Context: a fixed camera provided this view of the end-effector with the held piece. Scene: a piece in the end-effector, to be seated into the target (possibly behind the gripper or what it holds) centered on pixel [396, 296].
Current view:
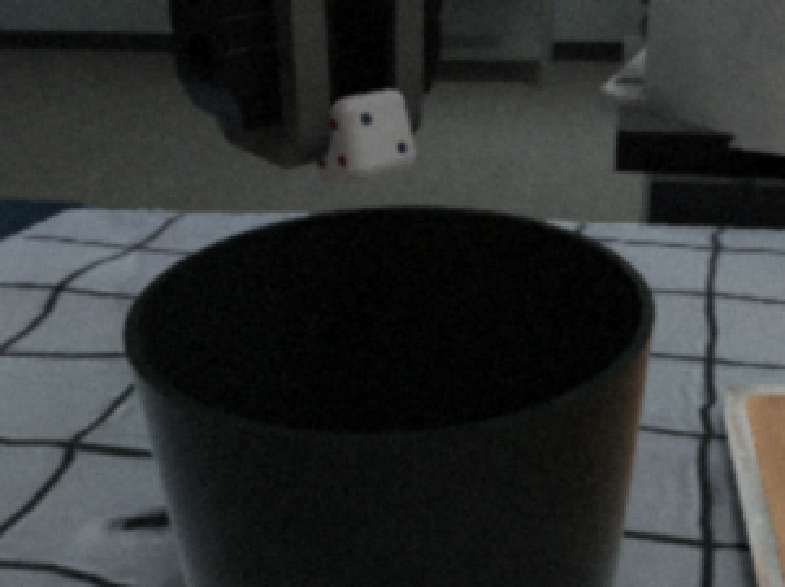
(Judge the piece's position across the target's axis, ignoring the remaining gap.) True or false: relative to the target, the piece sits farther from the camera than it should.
True

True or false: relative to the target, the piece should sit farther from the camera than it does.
False

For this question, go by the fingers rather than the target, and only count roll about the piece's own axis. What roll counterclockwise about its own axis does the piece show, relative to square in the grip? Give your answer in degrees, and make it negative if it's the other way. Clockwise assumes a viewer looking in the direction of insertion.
0

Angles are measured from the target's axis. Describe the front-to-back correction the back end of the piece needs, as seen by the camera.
Leaning toward the camera

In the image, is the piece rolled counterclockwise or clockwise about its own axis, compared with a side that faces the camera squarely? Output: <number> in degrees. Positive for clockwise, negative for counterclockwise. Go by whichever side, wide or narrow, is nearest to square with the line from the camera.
-36

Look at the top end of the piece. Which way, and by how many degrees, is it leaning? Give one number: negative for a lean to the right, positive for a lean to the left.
+9°

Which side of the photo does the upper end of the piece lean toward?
The left.
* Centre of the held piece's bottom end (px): (368, 175)
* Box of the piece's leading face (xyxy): [314, 166, 422, 185]
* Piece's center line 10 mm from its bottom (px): (353, 105)
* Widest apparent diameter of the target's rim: 503 px
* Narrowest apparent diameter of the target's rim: 221 px
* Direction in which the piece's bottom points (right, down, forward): [0.18, 0.96, 0.24]
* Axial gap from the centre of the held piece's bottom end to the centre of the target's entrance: 17.6 mm
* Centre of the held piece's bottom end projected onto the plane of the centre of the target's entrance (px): (375, 287)
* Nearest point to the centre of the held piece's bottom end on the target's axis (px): (390, 182)
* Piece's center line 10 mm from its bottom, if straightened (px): (364, 106)
